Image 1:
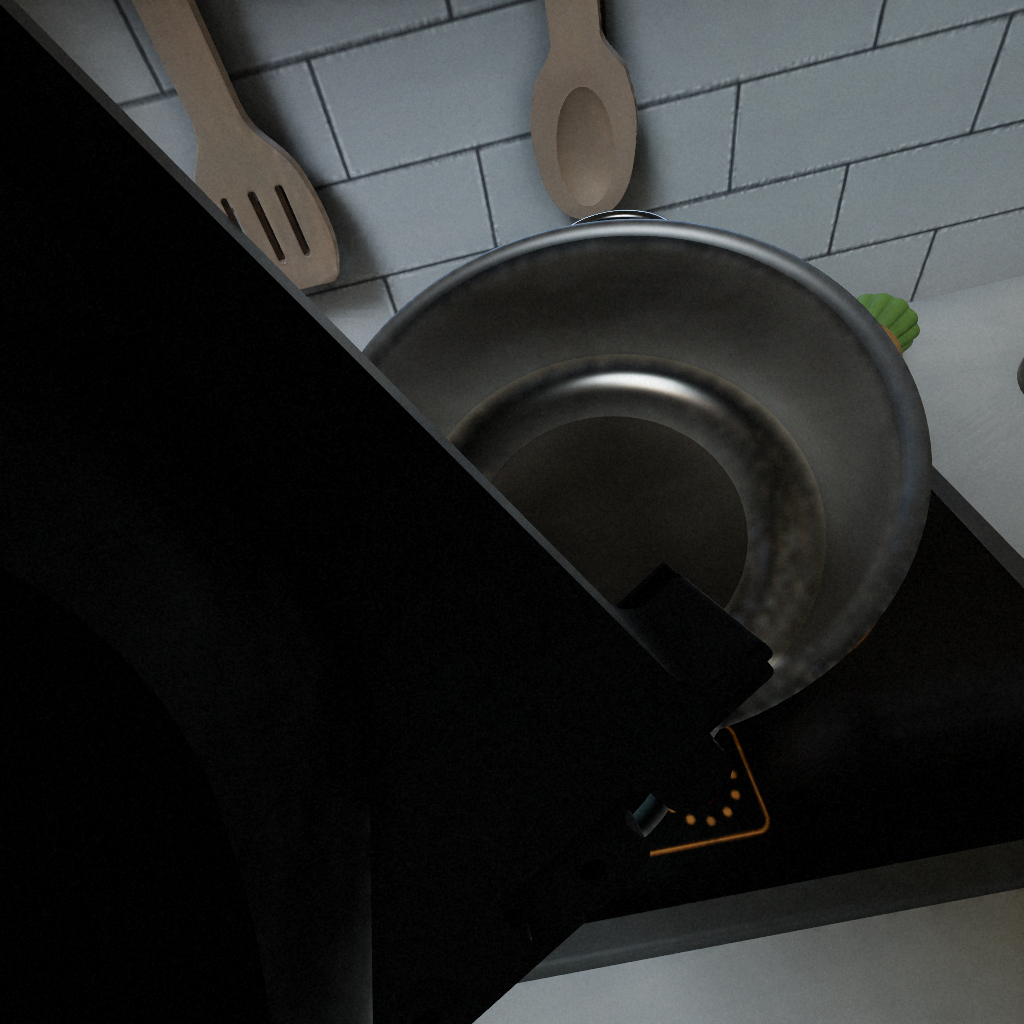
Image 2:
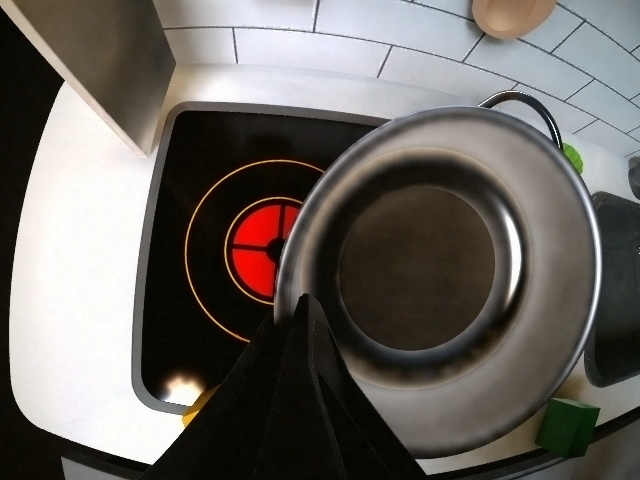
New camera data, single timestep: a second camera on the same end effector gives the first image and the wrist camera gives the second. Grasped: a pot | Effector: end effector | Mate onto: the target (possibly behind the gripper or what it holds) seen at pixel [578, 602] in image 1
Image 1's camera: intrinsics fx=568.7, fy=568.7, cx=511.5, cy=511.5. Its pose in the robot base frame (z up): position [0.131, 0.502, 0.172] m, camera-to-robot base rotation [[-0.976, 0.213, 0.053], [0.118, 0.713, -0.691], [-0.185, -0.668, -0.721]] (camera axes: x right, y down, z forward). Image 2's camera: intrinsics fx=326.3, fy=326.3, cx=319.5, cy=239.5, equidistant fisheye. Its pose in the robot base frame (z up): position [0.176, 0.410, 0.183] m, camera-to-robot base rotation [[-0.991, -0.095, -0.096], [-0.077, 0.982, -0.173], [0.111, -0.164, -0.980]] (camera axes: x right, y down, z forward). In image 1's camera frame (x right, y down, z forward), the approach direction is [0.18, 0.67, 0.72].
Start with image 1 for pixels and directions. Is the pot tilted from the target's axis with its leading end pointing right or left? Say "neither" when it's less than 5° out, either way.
neither
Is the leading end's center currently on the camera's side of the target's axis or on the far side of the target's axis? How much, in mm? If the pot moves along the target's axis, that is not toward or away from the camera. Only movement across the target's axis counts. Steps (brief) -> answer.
Image 1: leading end at [603, 529], target at [578, 602]
Image 2: leading end at [423, 273], target at [375, 266]
Let g be the gap along the axis, d the offset away from image 1's camera, and s the offset to the right in image 1
s ≈ 11.2 mm
In image 1 it looks 19.0 mm out along the axis: 0.55 g + 0.83 d - 0.04 s = 19.0
In image 2 it looks 9.6 mm across the axis (down is positive): -0.89 d + 0.45 s = 9.6
Solving: g = 43.1 mm, d = -5.1 mm
So: 5.1 mm to the camera's side
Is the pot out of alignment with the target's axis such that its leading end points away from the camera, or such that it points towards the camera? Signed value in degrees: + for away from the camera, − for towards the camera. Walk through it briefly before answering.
If it were straight, the pot would be seen about 40° from end-on
It's seen about 24° from end-on
Its rear end leans 40 - 24 = 16° towards the camera, so its leading end points away from the camera
So: 16
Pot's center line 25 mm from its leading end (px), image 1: [597, 488]
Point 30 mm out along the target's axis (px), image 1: [568, 548]
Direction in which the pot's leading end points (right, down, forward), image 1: [0.21, 0.43, 0.88]
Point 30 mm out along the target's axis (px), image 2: [392, 260]
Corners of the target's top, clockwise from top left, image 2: [177, 109], [534, 160], [535, 397], [141, 397]
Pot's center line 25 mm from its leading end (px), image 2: [443, 286]
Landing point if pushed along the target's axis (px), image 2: [392, 278]
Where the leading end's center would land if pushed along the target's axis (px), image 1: [612, 610]
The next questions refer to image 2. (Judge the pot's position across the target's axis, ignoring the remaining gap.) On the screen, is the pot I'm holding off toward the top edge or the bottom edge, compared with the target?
bottom
